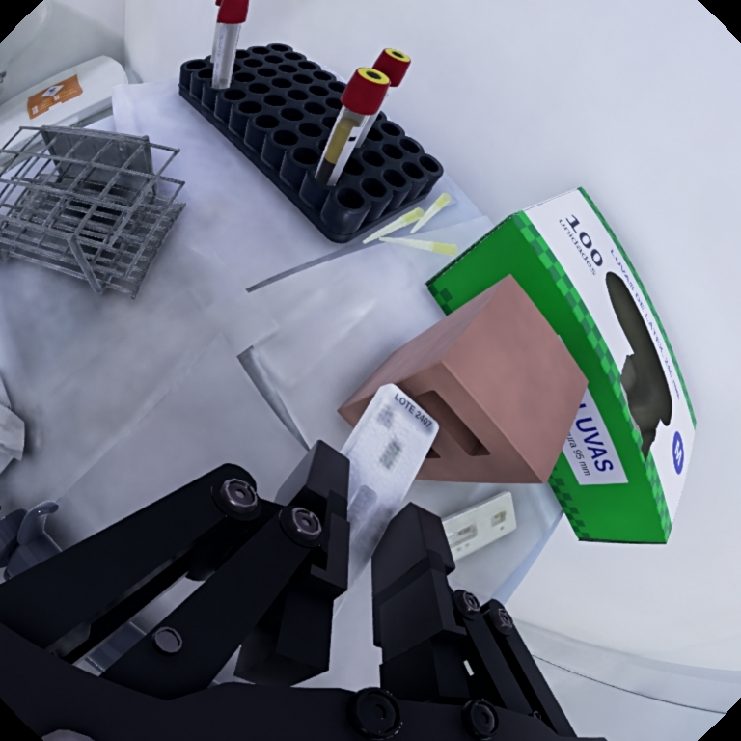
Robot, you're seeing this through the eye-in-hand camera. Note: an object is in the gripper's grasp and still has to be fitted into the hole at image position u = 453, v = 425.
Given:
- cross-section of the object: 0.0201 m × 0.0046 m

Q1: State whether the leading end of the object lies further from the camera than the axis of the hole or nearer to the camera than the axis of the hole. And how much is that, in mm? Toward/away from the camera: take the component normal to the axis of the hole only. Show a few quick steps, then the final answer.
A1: Leading end at (412, 404), hole at (453, 425)
Gap along the axis ≈ 3.5 mm
Pushed straight in, it lands at (419, 396)
Its miss has a component of 2.6 px nearer to the camera
Scale that way ≈ 1.73 px/mm
Offset = 2.6 / 1.73 = 1.5 mm
Answer: Nearer, 1.5 mm
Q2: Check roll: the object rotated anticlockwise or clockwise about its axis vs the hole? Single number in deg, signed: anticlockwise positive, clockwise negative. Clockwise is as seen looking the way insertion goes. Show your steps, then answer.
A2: Across its leading end, its midline runs from (386, 381) to (436, 425)
Matched to the hole, that would run from (384, 382) to (438, 425)
So it's rolled about 7° clockwise
Answer: -7
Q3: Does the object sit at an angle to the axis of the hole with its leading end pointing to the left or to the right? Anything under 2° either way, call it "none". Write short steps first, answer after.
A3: Leading end at (412, 404)
30 mm back along its center line: (357, 502)
If it were straight, that would be at (339, 489)
The difference has a component of 22.0 px to the right
At about 4.14 px/mm, that's 22.0 / 4.14 = 5.3 mm
Its rear end leans asin(5.3 / 30) = 10° that way, so its leading end points to the left
Answer: Left
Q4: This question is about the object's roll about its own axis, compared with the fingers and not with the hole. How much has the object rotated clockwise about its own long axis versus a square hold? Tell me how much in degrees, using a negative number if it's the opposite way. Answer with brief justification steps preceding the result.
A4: Across its leading end, its midline runs from (386, 381) to (436, 425)
Square in the fingers, that would run from (384, 382) to (438, 425)
So it's rolled about 5° clockwise
Answer: 5
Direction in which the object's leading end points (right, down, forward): [0.48, -0.74, 0.46]
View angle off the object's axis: 64°
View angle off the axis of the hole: 62°
